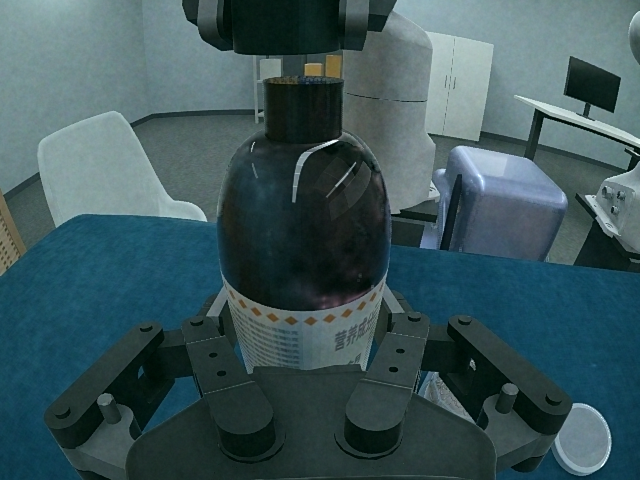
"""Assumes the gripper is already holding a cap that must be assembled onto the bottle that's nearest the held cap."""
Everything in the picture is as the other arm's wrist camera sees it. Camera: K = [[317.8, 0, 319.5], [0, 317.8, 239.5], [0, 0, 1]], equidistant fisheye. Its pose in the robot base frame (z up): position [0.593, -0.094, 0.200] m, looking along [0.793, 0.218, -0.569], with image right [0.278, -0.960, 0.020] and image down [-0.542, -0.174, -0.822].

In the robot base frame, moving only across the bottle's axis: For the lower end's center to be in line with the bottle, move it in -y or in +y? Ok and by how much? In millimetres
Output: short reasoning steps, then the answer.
Move right ≈ 4.6 mm, along [0.35, -0.94, 0.00]
Move away from the camera ≈ 7.5 mm, along [0.94, 0.35, 0.00]
y: 4.6 × -0.94 + 7.5 × 0.35 = -1.7 mm
Final answer: -y, 1.7 mm
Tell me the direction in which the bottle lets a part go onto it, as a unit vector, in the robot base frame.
[0.00, 0.00, -1.00]
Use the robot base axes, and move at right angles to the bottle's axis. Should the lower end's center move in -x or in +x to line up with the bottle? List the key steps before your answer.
Move right ≈ 4.6 mm, along [0.35, -0.94, 0.00]
Move away from the camera ≈ 7.5 mm, along [0.94, 0.35, 0.00]
x: 4.6 × 0.35 + 7.5 × 0.94 = 8.7 mm
Final answer: +x
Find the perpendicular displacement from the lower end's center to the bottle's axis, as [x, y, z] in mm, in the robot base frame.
[8.6, -1.8, 0.0]
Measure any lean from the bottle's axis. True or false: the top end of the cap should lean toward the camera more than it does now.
False
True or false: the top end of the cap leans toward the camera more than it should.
True
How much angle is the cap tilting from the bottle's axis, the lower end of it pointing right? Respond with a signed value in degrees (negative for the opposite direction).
0
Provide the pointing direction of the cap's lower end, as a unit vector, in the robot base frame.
[0.12, 0.04, -0.99]
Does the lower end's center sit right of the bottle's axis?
no
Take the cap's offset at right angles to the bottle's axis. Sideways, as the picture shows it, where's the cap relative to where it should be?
Too far left
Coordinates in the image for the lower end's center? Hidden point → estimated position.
(286, 47)
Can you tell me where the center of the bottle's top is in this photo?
(303, 79)
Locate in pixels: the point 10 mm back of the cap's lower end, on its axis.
(286, 12)
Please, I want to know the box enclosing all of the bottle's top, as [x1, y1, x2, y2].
[262, 75, 344, 83]
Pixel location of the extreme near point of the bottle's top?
(304, 83)
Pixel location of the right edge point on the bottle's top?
(344, 79)
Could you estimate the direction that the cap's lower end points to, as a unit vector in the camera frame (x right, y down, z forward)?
[-0.02, 0.74, 0.67]
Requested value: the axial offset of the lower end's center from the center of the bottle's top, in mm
9.6 mm
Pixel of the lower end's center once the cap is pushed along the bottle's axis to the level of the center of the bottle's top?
(287, 81)
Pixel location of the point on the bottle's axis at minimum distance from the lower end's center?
(303, 47)
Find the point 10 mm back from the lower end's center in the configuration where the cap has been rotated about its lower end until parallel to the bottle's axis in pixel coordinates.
(287, 12)
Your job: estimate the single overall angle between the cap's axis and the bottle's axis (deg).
7°
